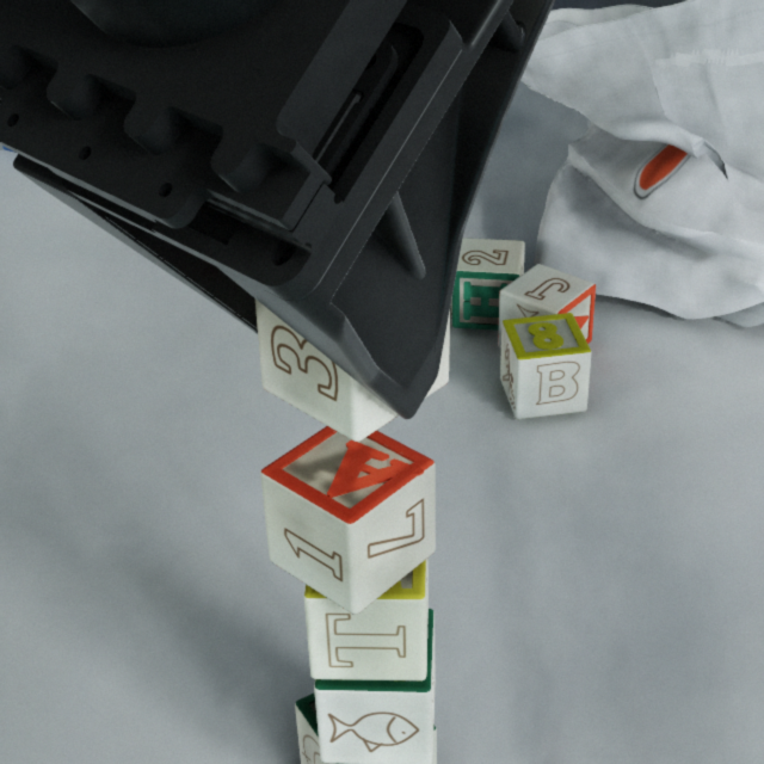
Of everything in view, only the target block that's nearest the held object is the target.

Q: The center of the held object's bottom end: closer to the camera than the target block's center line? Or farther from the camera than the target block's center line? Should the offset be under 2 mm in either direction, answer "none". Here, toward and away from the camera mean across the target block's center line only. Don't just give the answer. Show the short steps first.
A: Leading end at [355, 386], target block at [348, 464]
Gap along the axis ≈ 26.3 mm
Pushed straight on, it lands at [360, 478]
Its miss has a component of 14.3 px closer to the camera
Scale that way ≈ 2.69 px/mm
Offset = 14.3 / 2.69 = 5.3 mm
=> closer

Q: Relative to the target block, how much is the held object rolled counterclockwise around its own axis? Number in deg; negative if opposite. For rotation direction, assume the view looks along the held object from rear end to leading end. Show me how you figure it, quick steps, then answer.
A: Across its leading end, its midline runs from [307, 417] to [401, 358]
Matched to the target block, that would run from [307, 417] to [400, 358]
So it's rolled about 1° clockwise
=> -1

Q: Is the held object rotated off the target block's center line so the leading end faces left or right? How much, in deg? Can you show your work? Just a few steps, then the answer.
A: Leading end at [355, 386]
10 mm back along its center line: [354, 349]
If it were straight, that would be at [353, 349]
The difference has a component of 0.5 px right
At about 4.6 px/mm, that's 0.5 / 4.6 = 0.1 mm
Its rear end leans asin(0.1 / 10) = 1° that way, so its leading end points left
=> 1 deg left

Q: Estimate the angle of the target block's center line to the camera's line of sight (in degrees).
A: 51

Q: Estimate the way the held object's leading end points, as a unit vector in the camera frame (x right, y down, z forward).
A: [0.02, 0.81, 0.58]

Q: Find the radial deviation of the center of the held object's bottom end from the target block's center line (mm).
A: 6.0

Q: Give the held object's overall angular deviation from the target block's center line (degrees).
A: 1
